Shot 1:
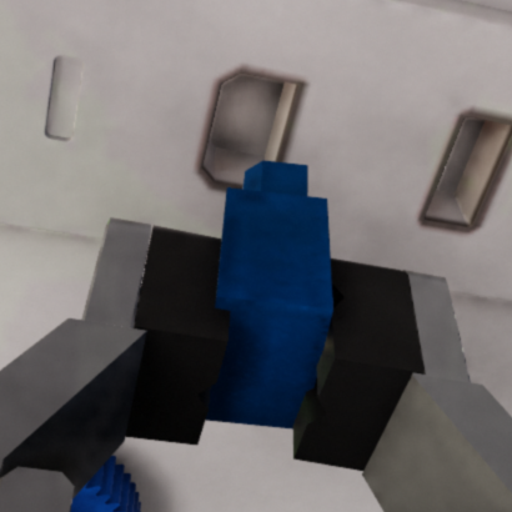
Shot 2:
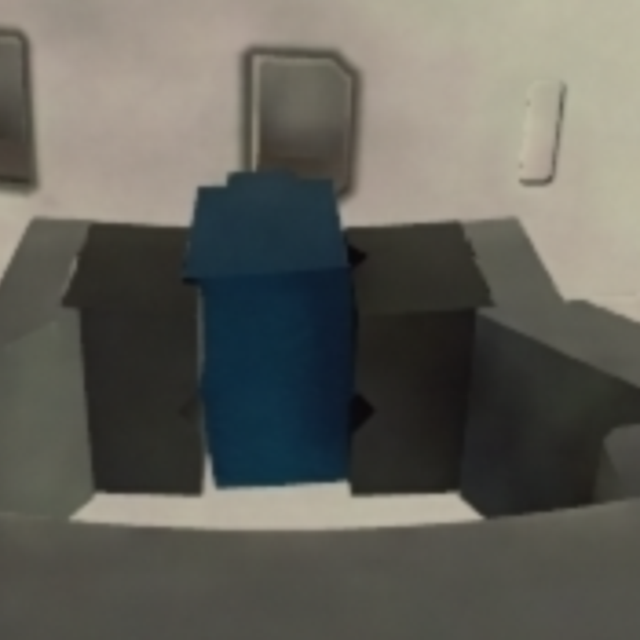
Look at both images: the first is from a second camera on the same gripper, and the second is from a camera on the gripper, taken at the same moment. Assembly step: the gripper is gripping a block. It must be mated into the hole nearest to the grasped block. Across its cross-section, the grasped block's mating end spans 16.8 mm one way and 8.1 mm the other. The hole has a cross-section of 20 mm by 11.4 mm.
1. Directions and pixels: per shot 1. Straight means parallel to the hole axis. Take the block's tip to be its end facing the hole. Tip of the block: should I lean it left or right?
Left.
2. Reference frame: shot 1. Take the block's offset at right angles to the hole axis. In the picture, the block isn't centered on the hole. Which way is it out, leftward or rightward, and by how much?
Rightward, 2.1 mm
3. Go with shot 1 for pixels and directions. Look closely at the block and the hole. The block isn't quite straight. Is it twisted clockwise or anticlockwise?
anticlockwise
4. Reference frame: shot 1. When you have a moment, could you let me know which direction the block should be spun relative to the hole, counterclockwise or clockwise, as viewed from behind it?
Clockwise
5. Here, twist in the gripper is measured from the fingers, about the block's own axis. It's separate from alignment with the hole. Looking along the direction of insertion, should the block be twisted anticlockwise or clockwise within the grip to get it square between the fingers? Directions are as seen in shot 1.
clockwise
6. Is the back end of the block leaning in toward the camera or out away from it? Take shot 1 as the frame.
away
